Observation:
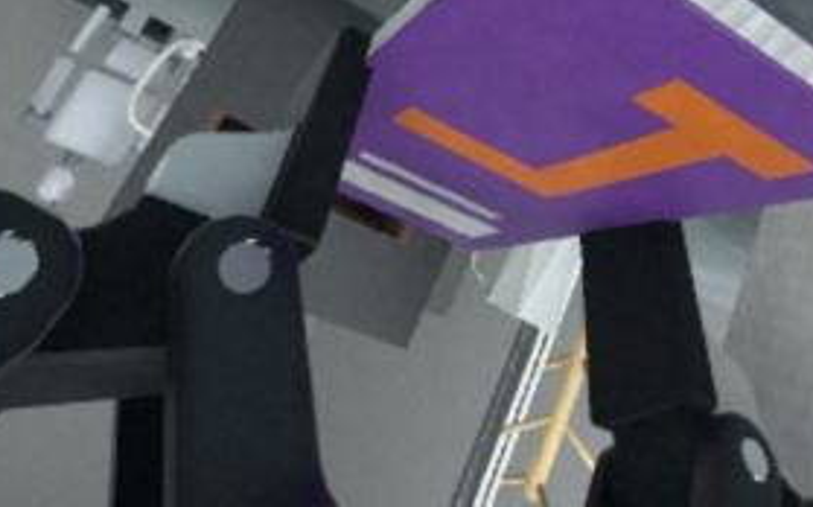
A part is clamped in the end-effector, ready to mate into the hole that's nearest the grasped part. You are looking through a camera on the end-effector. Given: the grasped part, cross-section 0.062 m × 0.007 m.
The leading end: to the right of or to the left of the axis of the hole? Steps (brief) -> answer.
Leading end at (379, 194), hole at (316, 181)
Gap along the axis ≈ 43.4 mm
Pushed straight in, it lands at (339, 174)
Its miss has a component of 23.5 px to the right
Scale that way ≈ 3.17 px/mm
Offset = 23.5 / 3.17 = 7.4 mm
=> right
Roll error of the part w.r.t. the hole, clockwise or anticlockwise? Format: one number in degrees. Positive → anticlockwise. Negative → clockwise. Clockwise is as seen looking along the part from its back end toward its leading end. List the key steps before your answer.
Across its leading end, its midline runs from (374, 208) to (384, 182)
Matched to the hole, that would run from (374, 207) to (384, 182)
So it's rolled about 0°
=> 0
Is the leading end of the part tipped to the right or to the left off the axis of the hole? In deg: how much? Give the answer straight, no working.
left, 6°
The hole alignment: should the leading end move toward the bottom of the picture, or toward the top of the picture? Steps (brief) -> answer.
Leading end at (379, 194), hole at (316, 181)
Gap along the axis ≈ 43.4 mm
Pushed straight in, it lands at (339, 174)
Its miss has a component of 5.3 px toward the top of the picture
Scale that way ≈ 3.2 px/mm
Offset = 5.3 / 3.2 = 1.7 mm
=> down
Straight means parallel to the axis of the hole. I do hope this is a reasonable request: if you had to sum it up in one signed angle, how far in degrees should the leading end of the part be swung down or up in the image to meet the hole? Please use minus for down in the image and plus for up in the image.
+17°
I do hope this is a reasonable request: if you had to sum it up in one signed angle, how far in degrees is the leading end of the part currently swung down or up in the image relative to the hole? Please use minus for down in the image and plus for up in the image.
-17°
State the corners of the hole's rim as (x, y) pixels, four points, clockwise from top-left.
(225, 114), (415, 204), (398, 241), (201, 154)
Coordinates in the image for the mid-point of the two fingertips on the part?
(497, 120)
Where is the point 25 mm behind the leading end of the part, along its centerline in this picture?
(422, 177)
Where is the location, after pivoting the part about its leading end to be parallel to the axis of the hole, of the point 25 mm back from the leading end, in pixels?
(413, 212)
